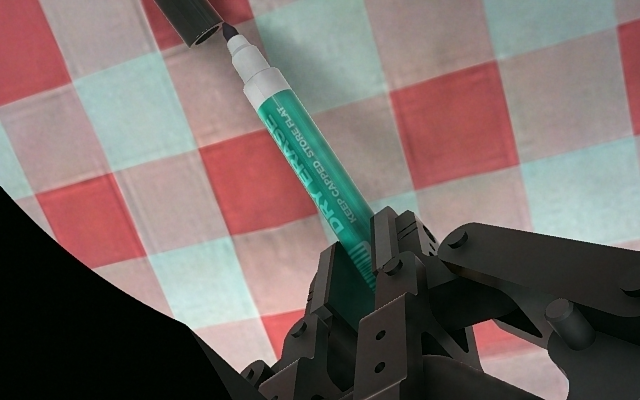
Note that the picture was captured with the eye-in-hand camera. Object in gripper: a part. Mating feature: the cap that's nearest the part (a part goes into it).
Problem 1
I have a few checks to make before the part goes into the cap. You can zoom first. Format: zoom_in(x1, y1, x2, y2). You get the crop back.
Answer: zoom_in(180, 0, 290, 110)
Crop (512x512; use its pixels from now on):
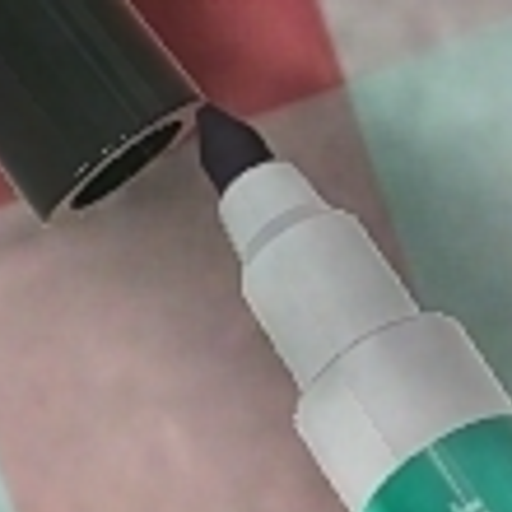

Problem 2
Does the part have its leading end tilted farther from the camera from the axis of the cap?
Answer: Yes

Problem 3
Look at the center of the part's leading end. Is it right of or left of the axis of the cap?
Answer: Right

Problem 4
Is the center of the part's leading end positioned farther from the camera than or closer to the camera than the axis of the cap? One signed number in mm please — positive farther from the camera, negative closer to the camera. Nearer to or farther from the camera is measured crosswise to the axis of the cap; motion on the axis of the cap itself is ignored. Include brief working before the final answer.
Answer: Leading end at (202, 108), cap at (126, 165)
Gap along the axis ≈ 0.9 mm
Pushed straight in, it lands at (195, 99)
Its miss has a component of 9.2 px closer to the camera
Scale that way ≈ 2.28 px/mm
Offset = 9.2 / 2.28 = 4.0 mm
Final answer: -4.0

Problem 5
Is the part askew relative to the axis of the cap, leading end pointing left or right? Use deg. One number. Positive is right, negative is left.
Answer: 4

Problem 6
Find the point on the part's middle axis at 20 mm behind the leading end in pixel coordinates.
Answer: (334, 309)

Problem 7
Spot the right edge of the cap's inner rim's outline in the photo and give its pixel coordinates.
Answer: (181, 122)

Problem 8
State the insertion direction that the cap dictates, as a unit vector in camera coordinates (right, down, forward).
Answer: [-0.60, -0.78, -0.18]

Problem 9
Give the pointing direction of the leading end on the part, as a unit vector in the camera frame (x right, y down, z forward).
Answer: [-0.53, -0.83, 0.18]
